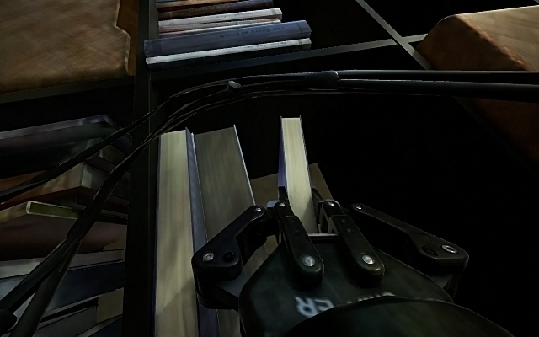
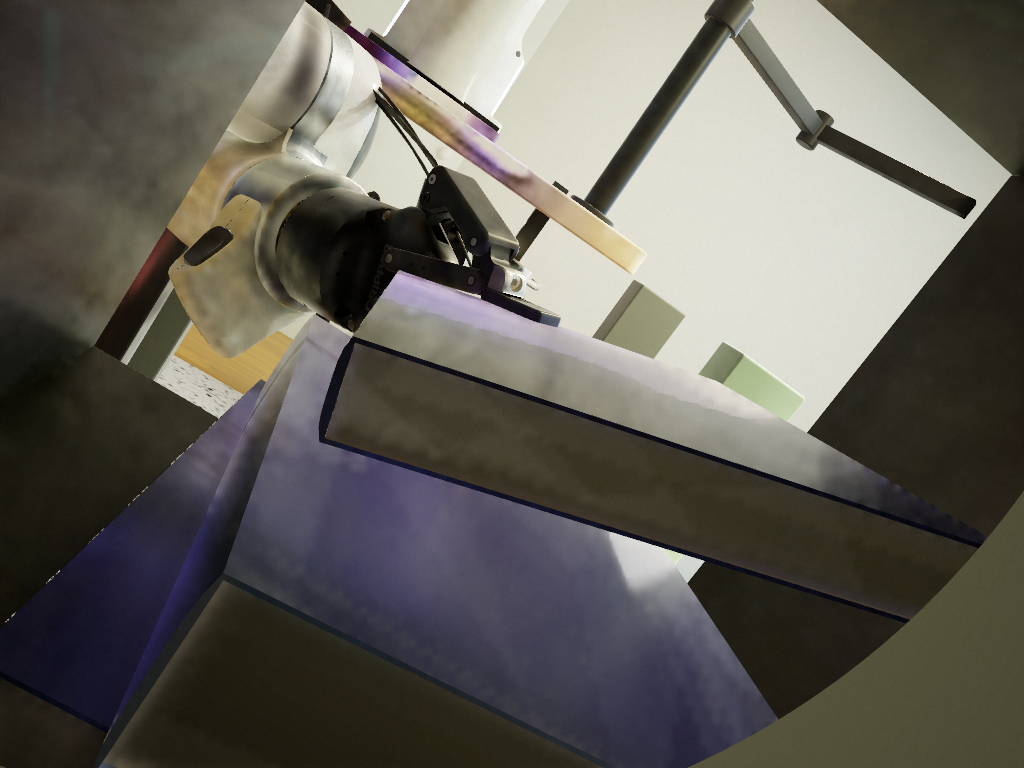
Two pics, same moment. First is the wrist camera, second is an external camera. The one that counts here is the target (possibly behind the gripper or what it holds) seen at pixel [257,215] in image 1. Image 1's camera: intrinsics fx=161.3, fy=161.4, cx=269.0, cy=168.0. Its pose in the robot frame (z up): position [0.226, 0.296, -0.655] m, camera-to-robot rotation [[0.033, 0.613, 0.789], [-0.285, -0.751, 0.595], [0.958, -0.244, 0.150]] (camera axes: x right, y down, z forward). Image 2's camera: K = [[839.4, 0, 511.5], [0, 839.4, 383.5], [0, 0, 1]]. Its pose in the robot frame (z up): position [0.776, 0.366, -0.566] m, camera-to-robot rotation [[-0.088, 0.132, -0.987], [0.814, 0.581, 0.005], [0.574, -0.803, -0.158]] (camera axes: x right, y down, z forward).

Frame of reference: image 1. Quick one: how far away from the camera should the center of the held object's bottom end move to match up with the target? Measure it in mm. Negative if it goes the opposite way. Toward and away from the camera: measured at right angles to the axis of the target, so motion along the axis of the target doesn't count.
16.2

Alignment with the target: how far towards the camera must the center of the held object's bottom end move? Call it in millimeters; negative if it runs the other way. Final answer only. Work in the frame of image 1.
-16.2

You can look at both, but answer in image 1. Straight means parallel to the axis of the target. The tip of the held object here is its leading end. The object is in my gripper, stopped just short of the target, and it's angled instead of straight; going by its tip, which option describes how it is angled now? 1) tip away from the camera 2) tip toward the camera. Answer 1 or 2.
1

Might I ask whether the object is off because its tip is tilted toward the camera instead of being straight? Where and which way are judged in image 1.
No

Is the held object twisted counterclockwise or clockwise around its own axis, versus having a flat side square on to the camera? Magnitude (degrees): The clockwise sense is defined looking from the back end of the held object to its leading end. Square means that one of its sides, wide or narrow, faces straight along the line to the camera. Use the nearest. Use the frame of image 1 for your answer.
13 deg clockwise

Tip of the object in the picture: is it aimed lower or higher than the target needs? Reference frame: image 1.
higher

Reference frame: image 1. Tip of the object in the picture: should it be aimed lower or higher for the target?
lower

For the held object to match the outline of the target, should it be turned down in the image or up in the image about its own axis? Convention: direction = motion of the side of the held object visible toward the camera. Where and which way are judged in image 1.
down

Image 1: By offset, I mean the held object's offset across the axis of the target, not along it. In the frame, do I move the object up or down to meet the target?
down

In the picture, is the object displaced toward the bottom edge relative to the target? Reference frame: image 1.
No
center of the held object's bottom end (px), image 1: (281, 207)
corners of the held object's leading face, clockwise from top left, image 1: (280, 113), (293, 285), (281, 263), (277, 184)
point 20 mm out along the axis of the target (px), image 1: (268, 211)
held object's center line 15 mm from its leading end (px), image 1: (290, 207)
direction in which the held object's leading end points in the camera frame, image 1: [-1.00, 0.03, 0.02]
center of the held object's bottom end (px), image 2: (584, 428)
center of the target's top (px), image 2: (530, 532)
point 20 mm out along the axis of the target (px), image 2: (563, 489)
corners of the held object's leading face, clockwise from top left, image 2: (382, 317), (696, 423), (987, 650), (316, 441)
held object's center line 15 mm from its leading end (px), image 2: (598, 390)
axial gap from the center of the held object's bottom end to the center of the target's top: 40.0 mm
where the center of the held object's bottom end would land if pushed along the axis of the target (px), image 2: (522, 512)
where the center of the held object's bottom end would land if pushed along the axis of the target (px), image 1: (257, 214)

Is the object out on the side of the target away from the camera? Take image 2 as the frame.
Yes

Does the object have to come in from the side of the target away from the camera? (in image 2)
Yes
